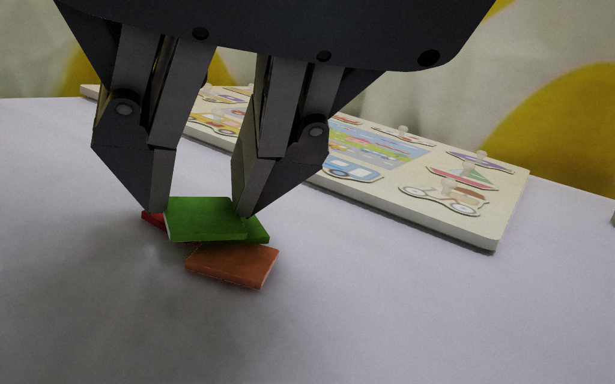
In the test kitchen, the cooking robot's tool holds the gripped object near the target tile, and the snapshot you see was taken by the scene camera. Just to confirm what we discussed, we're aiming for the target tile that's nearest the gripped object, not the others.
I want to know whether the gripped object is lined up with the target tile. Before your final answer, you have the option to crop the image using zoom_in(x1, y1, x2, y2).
zoom_in(50, 110, 300, 360)
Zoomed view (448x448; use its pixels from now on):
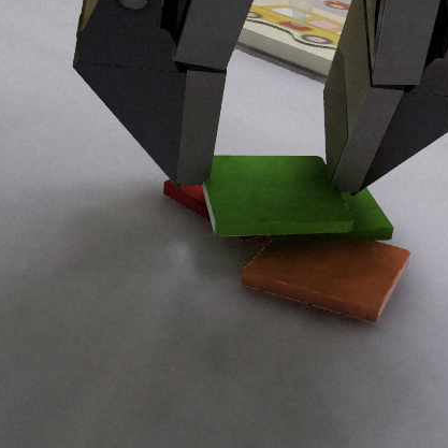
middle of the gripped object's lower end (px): (272, 199)
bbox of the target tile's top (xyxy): [247, 171, 396, 228]
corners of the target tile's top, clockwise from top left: (247, 171), (360, 176), (396, 228), (269, 226)
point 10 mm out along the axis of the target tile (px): (327, 155)
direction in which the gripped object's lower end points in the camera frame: [-0.21, 0.88, 0.42]
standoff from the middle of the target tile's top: 2.6 mm
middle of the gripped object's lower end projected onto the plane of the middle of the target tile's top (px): (270, 211)
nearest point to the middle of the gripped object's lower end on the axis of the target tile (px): (321, 187)

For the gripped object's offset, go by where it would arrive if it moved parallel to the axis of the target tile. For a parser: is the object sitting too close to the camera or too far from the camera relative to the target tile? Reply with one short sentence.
It is too close to the camera.

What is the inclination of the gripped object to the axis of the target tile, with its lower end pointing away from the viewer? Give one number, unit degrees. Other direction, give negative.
6

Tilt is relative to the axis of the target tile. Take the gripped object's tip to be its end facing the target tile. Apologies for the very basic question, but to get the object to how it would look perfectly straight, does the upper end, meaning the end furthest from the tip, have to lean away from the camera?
Yes

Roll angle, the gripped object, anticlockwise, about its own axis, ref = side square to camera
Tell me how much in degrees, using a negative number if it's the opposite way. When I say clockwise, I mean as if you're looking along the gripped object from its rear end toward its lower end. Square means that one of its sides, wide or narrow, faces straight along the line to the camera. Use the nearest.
15

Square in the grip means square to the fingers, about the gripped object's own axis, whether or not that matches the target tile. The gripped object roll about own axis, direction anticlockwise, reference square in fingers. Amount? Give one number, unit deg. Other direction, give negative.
7
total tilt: 6°
